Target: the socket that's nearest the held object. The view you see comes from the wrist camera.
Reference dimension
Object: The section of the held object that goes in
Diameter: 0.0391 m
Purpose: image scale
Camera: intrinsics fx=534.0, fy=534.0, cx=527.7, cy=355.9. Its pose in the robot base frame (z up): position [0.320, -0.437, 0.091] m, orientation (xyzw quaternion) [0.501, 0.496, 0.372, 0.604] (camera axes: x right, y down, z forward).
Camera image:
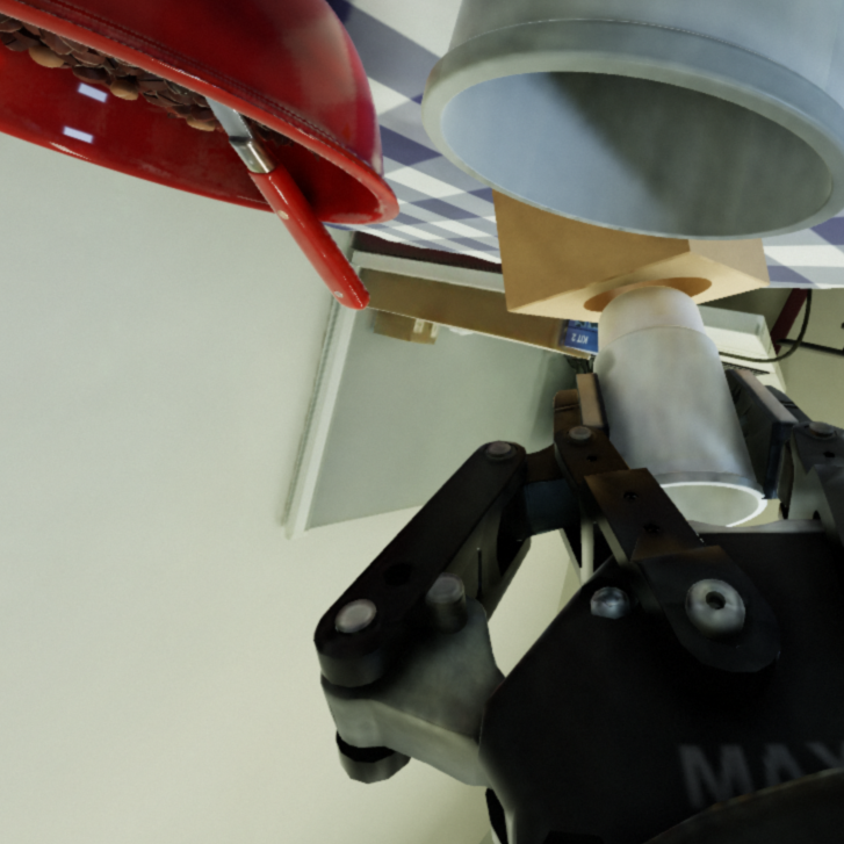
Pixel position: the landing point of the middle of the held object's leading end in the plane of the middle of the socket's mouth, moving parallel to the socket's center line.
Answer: (643, 293)
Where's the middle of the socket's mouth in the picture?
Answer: (646, 296)
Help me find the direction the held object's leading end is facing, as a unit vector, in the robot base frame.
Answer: [0.51, -0.32, -0.80]
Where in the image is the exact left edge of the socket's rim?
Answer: (583, 307)
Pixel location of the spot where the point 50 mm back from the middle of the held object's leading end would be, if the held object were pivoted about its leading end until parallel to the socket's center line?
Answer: (670, 459)
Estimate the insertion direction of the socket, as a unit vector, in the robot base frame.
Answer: [0.05, -0.37, -0.93]
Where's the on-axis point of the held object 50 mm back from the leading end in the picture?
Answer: (667, 447)
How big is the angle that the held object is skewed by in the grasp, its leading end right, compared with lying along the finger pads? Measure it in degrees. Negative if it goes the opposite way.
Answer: -0.5
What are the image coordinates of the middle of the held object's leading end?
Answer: (646, 311)
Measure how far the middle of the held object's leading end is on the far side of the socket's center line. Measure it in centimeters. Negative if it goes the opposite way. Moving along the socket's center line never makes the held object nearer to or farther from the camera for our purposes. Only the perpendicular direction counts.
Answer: -0.6
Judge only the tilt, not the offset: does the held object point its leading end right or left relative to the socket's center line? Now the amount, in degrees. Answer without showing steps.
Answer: Right, 0.1°
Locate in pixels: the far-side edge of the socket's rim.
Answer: (647, 308)
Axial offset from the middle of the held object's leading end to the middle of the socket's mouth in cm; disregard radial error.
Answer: 0.6 cm
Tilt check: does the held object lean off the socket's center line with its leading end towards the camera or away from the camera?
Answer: Away
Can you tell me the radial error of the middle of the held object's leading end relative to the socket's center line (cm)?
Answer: 0.6 cm
